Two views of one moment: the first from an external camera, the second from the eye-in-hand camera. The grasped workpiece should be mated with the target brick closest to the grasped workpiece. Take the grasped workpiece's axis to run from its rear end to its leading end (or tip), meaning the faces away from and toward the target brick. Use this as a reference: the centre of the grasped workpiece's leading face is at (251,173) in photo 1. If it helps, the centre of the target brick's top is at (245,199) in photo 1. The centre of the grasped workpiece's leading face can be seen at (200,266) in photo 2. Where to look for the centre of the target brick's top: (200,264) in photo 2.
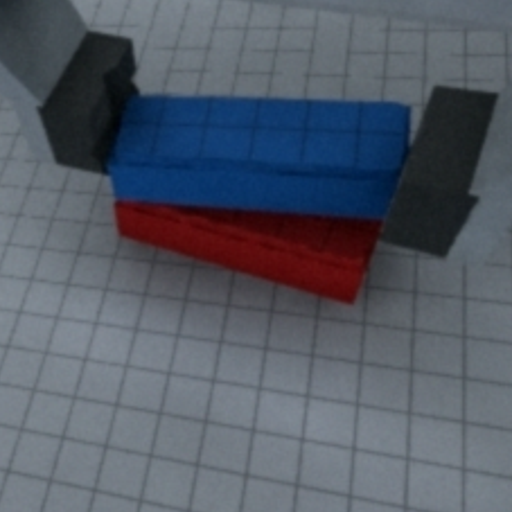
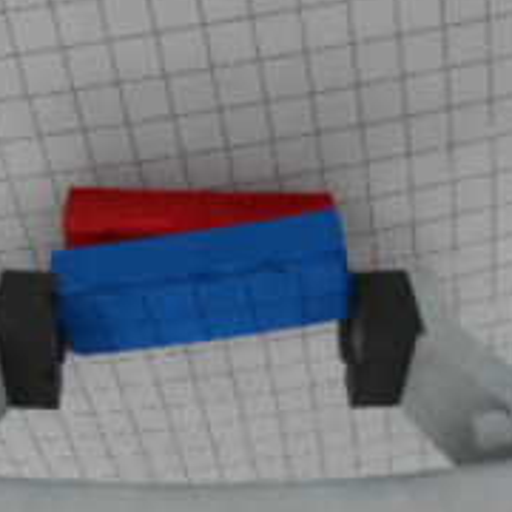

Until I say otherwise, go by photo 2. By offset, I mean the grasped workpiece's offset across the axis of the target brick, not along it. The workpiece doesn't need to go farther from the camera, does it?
Yes, it does.
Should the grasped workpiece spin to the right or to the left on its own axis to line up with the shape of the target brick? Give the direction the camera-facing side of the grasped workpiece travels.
Right
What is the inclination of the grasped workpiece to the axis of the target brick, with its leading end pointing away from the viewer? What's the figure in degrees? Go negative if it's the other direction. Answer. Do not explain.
-4
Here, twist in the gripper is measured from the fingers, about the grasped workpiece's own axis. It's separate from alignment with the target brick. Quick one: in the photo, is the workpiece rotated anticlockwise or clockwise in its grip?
It's rotated anticlockwise in its grip.
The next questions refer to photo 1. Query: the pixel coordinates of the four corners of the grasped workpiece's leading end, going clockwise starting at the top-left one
(131,133), (397,145), (393,220), (114,199)
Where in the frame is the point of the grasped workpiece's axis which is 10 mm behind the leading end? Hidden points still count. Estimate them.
(254,134)
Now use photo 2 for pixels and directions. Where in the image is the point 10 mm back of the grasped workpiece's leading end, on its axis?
(201,308)
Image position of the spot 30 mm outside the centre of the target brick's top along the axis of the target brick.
(203,389)
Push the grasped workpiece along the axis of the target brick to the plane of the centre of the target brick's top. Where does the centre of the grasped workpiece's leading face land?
(200,252)
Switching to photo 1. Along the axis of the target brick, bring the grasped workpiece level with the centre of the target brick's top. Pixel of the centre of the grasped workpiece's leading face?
(249,187)
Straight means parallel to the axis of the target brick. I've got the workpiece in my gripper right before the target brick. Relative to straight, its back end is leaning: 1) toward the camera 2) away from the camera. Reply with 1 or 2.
1
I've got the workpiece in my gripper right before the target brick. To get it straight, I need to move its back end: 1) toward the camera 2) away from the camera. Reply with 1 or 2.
2
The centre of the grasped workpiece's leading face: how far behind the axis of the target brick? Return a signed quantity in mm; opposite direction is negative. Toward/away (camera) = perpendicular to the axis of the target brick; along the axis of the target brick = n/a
2.8
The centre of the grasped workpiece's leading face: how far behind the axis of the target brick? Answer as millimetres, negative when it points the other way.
2.8
